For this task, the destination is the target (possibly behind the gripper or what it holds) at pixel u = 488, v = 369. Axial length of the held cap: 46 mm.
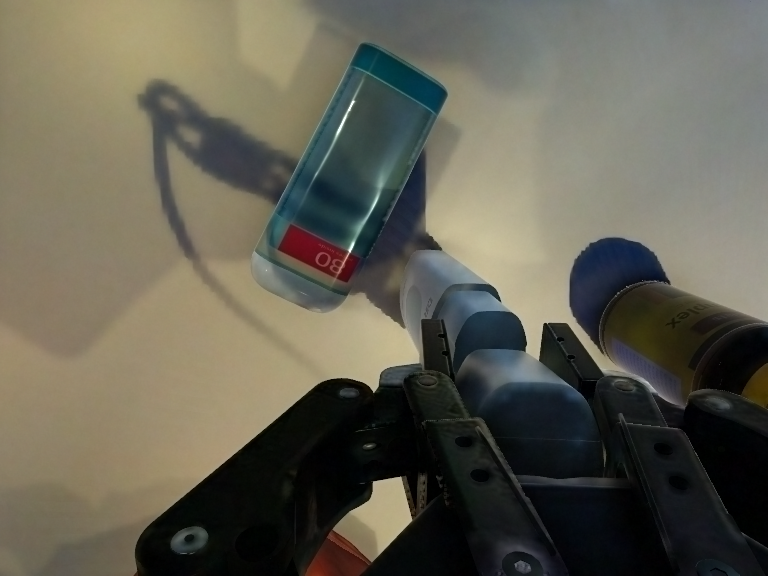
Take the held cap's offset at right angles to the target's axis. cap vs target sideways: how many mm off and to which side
3.8 mm, left

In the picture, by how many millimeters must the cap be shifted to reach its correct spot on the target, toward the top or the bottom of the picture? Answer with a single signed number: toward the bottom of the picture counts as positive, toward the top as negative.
-8.8 mm

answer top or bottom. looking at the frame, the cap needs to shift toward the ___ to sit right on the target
top

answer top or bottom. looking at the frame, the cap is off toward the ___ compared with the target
bottom

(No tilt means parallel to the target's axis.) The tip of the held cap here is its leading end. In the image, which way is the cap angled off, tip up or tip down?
Tip down

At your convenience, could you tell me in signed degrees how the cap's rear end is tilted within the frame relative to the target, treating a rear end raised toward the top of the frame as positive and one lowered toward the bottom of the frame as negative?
+11°

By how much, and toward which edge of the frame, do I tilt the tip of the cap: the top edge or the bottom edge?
11° toward the top edge

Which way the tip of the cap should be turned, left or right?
It should be turned to the left.
